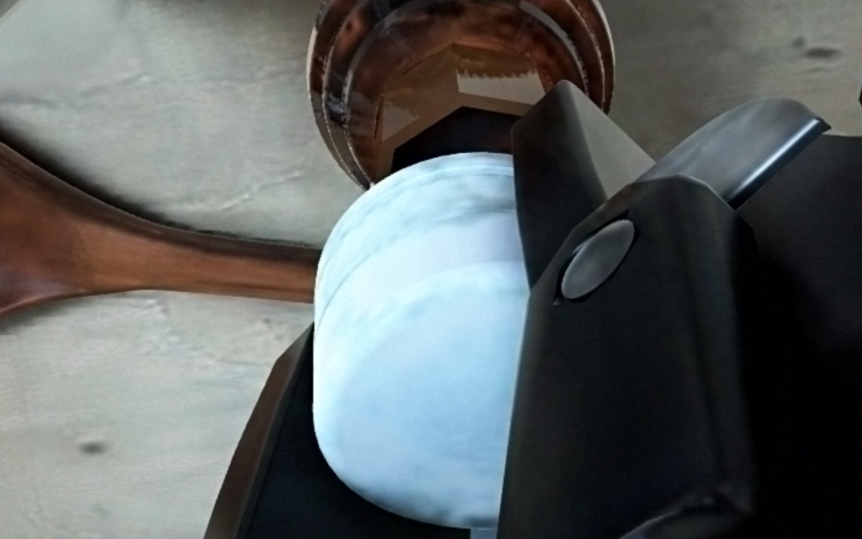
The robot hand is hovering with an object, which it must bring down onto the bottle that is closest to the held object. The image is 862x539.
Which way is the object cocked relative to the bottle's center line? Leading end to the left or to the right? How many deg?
2° left

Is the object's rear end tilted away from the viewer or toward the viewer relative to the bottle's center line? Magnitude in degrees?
1° away

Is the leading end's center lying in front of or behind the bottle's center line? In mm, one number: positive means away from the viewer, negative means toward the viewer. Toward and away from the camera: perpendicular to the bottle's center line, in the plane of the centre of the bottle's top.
3.5

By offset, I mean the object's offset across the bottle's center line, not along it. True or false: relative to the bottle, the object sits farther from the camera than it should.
True

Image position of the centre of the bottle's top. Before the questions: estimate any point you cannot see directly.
(481,199)

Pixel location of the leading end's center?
(471,286)

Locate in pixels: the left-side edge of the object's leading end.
(318,311)

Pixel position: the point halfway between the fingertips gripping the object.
(489,287)

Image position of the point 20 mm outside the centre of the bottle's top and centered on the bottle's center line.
(498,305)

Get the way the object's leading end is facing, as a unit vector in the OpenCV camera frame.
[-0.12, -0.46, 0.88]

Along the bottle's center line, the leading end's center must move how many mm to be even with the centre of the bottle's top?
11.0 mm

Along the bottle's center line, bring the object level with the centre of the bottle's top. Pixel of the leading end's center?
(465,230)

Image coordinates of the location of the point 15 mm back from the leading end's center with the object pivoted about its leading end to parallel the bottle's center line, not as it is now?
(483,383)

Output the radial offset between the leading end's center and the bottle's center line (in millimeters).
4.1
